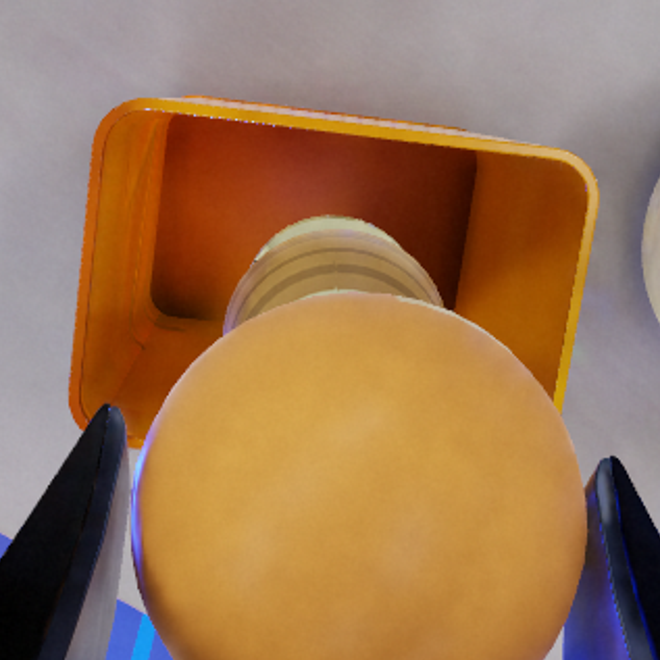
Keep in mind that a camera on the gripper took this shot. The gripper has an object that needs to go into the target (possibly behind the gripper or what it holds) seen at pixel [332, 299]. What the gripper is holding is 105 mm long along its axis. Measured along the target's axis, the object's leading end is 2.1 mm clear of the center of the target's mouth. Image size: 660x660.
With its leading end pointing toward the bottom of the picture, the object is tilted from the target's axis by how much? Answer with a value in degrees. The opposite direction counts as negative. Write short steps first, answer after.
Leading end at (331,303)
50 mm back along its center line: (344,404)
If it were straight, that would be at (349,373)
The difference has a component of 31.9 px toward the bottom of the picture
At about 7.68 px/mm, that's 31.9 / 7.68 = 4.2 mm
Its tail end leans asin(4.2 / 50) = 5° that way, so its leading end points toward the top of the picture
Final answer: -5
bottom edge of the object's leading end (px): (331,387)
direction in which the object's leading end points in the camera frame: [-0.05, -0.28, 0.96]
